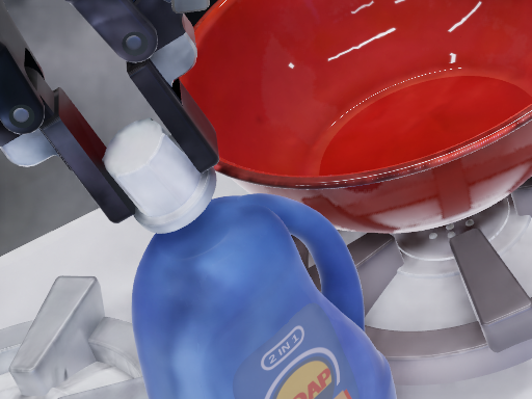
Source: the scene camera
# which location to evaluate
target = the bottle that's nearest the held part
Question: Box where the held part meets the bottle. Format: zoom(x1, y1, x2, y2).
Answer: zoom(40, 50, 310, 320)
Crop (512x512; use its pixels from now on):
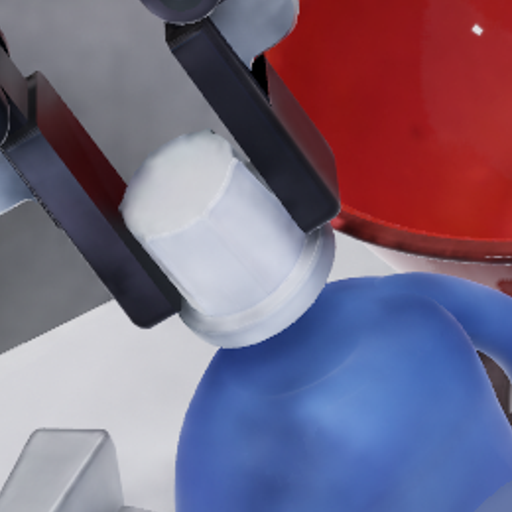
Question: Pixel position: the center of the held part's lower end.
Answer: (261, 276)
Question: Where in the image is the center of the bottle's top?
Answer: (293, 341)
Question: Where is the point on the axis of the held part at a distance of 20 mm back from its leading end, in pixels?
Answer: (189, 198)
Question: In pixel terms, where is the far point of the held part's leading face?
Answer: (236, 226)
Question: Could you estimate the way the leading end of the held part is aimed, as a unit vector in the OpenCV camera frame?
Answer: [0.49, 0.57, 0.66]
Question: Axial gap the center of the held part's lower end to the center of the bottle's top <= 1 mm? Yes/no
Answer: No
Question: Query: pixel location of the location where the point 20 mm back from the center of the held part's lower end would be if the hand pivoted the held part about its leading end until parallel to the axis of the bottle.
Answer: (214, 172)
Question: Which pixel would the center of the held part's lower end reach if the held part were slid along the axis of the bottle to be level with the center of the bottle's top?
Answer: (287, 334)
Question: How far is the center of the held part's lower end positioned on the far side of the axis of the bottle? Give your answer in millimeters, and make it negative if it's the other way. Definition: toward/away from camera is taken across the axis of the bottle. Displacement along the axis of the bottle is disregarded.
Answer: +2
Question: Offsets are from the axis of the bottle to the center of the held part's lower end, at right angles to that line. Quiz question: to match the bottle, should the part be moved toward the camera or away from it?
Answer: Toward it
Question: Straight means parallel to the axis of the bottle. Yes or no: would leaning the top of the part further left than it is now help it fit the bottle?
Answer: no
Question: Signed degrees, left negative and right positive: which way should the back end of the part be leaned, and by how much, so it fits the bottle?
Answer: +14°
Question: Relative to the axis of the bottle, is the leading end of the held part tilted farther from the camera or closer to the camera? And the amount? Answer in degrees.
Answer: Farther, 7°
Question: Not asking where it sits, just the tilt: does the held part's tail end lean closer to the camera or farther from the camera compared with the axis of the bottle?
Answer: Closer
